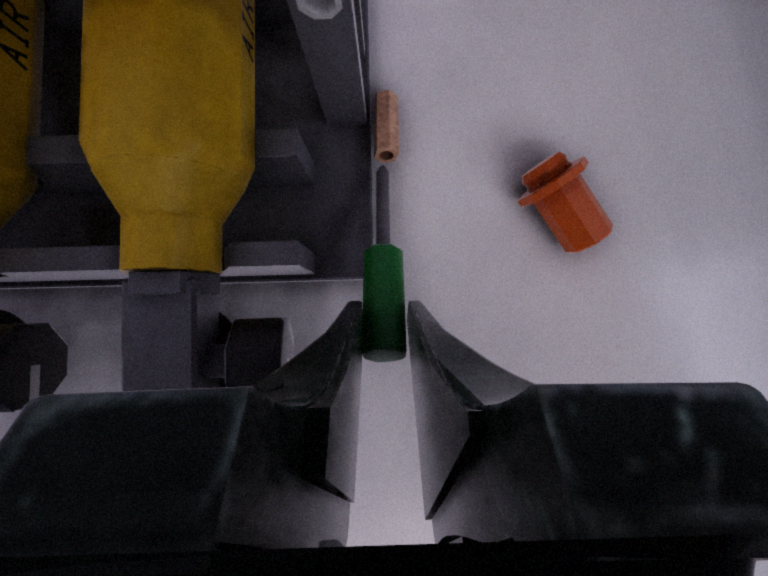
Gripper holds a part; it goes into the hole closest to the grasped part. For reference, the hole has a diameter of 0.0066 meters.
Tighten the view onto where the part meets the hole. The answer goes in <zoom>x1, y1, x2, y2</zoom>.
<zoom>340, 130, 440, 230</zoom>
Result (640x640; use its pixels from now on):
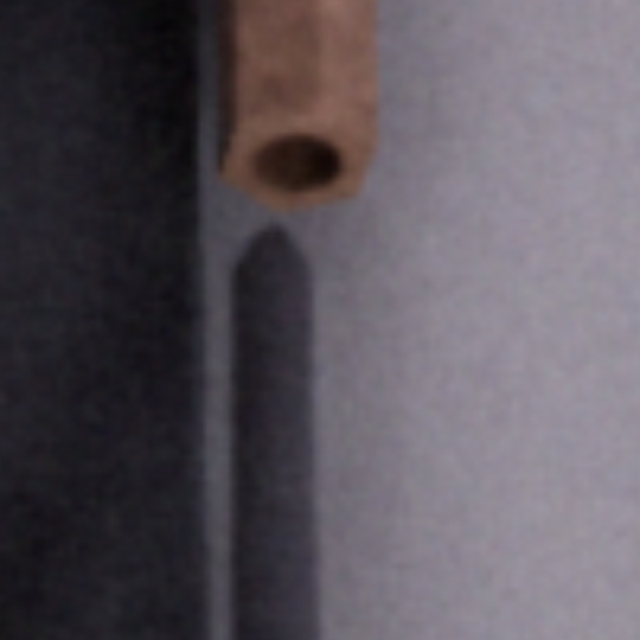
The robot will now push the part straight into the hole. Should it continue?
Not yet. Tilt the part's rear end 11° away from the camera, pivoting on its leading end. Shift the part 2 mm right and 2 mm toward the camera. Then slide it straight in.
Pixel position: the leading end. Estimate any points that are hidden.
(272, 236)
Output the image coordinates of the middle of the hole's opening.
(297, 163)
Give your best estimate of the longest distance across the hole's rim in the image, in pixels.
89
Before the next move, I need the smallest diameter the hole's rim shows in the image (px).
55
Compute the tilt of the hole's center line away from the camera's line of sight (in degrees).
53
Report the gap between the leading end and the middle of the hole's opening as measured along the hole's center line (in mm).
5
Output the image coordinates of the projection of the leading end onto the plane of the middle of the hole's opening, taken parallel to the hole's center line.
(272, 179)
